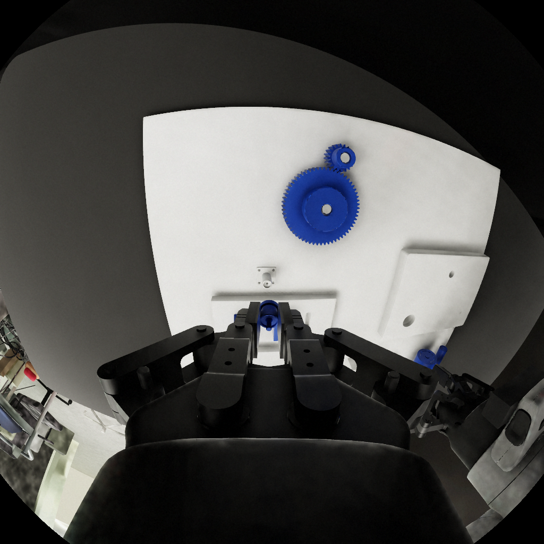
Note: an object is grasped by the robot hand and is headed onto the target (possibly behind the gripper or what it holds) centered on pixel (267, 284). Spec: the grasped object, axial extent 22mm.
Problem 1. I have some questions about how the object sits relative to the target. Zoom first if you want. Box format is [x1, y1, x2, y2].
[210, 250, 310, 350]
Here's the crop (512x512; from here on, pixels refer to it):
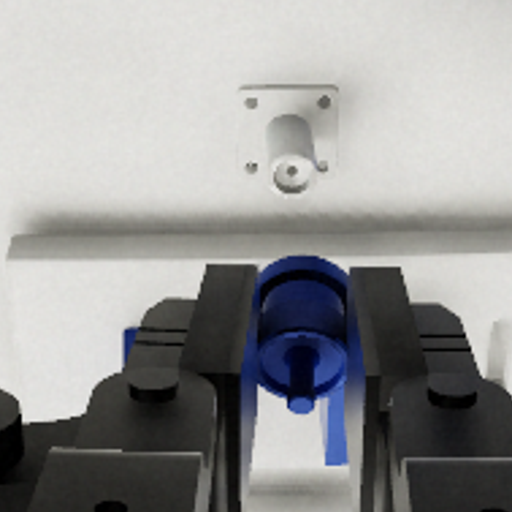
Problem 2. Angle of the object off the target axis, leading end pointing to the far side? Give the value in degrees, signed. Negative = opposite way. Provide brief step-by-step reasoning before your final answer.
If it were straight, the object would be seen about 35° from end-on
It's seen about 39° from end-on
Its rear end leans 39 - 35 = 4° to the far side, so its leading end points to the near side
Answer: -4
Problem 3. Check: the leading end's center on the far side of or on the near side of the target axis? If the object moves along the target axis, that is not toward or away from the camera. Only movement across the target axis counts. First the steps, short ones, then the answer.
Leading end at [303, 293], target at [292, 177]
Gap along the axis ≈ 29.0 mm
Pushed straight on, it lands at [290, 191]
Its miss has a component of 13.7 px to the far side
Scale that way ≈ 5.43 px/mm
Offset = 13.7 / 5.43 = 2.5 mm
Answer: Far side
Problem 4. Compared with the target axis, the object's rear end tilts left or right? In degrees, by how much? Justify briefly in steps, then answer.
Leading end at [303, 293]
20 mm back along its center line: [301, 393]
If it were straight, that would be at [313, 382]
The difference has a component of 13.7 px left
At about 7.88 px/mm, that's 13.7 / 7.88 = 1.7 mm
Its rear end leans asin(1.7 / 20) = 5° that way, so its leading end points right
Answer: Left, 5°
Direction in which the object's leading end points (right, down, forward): [0.00, -0.51, 0.86]
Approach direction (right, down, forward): [-0.08, -0.44, 0.90]
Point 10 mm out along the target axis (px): [296, 209]
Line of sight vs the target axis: 29°
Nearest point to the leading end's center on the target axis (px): [305, 278]
